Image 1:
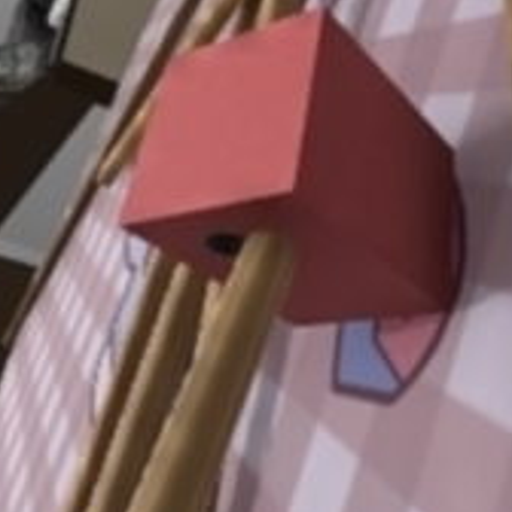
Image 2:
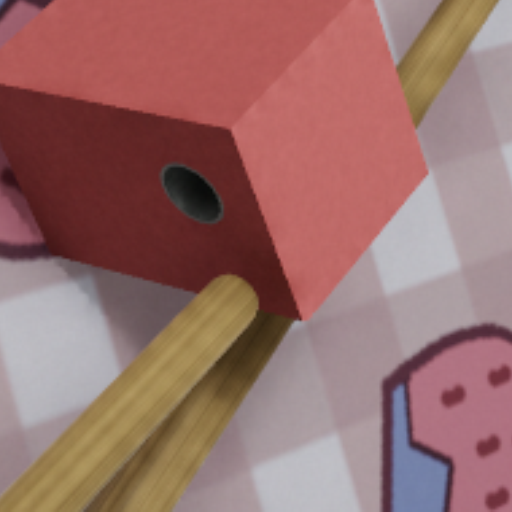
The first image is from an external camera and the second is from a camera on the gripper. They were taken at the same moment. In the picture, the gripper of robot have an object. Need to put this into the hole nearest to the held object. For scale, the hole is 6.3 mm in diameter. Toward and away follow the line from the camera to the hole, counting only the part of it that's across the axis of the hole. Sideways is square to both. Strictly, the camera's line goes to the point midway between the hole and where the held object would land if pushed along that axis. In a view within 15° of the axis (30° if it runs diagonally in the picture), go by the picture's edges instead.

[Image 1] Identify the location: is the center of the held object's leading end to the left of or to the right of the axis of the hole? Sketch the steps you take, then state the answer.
Leading end at (275, 239), hole at (232, 245)
Gap along the axis ≈ 2.3 mm
Pushed straight in, it lands at (279, 217)
Its miss has a component of 40.9 px to the right
Scale that way ≈ 9.8 px/mm
Offset = 40.9 / 9.8 = 4.2 mm
Answer: Right

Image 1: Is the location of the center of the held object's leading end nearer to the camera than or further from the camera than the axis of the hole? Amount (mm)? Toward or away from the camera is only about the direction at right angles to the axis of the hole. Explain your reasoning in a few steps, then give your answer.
Image 1: leading end at (275, 239), hole at (232, 245)
Image 2: leading end at (239, 293), hole at (191, 193)
Let g be the gap along the axis, d the offset away from image 1's camera, and s the offset to the right in image 1
s ≈ 4.2 mm
In image 1 it looks -1.3 mm out along the axis: 0.93 g + 0.37 d - 0.01 s = -1.3
In image 2 it looks 9.4 mm across the axis (right is positive): -0.99 d + 0.11 s = 9.4
Solving: g = 2.2 mm, d = -9.0 mm
Answer: 9.0 mm nearer

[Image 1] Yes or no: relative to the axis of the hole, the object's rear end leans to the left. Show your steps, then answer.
Leading end at (275, 239)
20 mm back along its center line: (186, 462)
If it were straight, that would be at (235, 475)
The difference has a component of 49.9 px to the left
At about 12.58 px/mm, that's 49.9 / 12.58 = 4.0 mm
Its rear end leans asin(4.0 / 20) = 12° that way, so its leading end points to the right
Answer: Yes
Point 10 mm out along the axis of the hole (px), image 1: (212, 340)
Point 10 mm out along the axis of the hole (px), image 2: (125, 265)
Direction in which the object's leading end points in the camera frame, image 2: [0.48, -0.43, 0.77]
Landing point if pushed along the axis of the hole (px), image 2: (253, 276)

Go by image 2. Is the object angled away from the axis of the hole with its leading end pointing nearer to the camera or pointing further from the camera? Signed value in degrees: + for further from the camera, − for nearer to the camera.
+11
